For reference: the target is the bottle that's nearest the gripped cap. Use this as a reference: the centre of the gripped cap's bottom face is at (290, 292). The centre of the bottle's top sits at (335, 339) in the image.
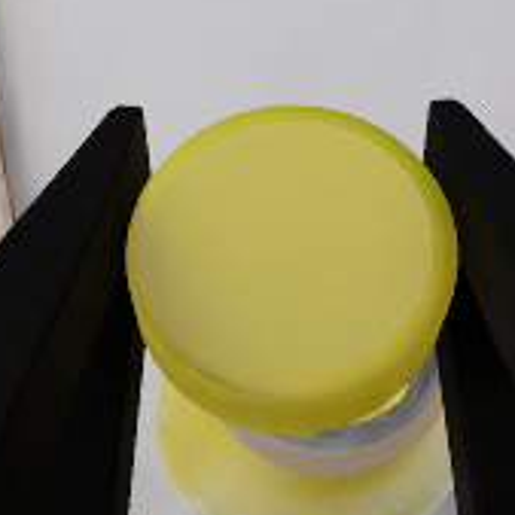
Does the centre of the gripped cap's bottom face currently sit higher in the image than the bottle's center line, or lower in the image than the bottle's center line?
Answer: Higher

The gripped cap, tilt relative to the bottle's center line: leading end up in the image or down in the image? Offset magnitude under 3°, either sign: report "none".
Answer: none

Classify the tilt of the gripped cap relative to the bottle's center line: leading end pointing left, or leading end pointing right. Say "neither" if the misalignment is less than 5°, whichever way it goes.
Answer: neither
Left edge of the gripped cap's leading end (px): (138, 291)

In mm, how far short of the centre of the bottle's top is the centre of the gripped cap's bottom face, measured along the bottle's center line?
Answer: Can't tell exactly when looking along the axis: probably 13 to 27 mm. A look from the side would settle it.
